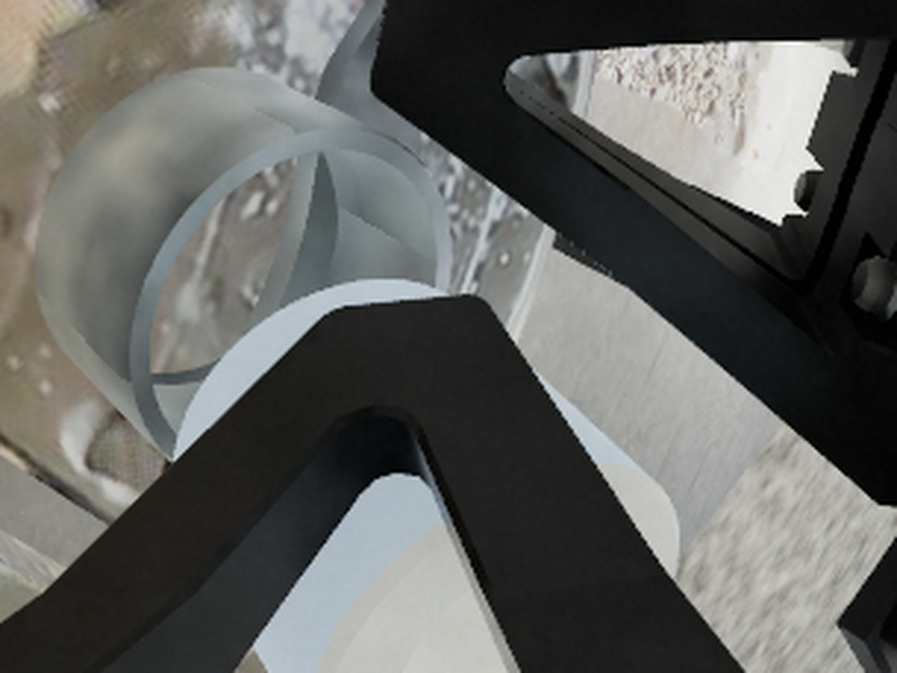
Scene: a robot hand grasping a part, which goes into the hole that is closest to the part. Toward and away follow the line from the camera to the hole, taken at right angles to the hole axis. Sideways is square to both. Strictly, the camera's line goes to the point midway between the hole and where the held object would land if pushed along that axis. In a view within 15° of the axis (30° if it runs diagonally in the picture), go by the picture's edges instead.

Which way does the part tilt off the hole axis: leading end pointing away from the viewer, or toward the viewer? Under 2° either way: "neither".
away
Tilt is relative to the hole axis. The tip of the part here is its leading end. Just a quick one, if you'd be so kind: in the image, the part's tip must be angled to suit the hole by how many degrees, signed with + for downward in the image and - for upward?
+8°
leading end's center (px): (335, 430)
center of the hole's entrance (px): (303, 315)
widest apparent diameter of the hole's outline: 347 px
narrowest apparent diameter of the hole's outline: 249 px
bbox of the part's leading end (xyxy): [167, 272, 486, 568]
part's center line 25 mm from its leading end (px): (467, 594)
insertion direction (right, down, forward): [-0.62, -0.40, 0.68]
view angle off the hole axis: 44°
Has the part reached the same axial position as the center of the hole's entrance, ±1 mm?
no
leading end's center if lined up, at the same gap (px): (360, 356)
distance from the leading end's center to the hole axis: 8.0 mm
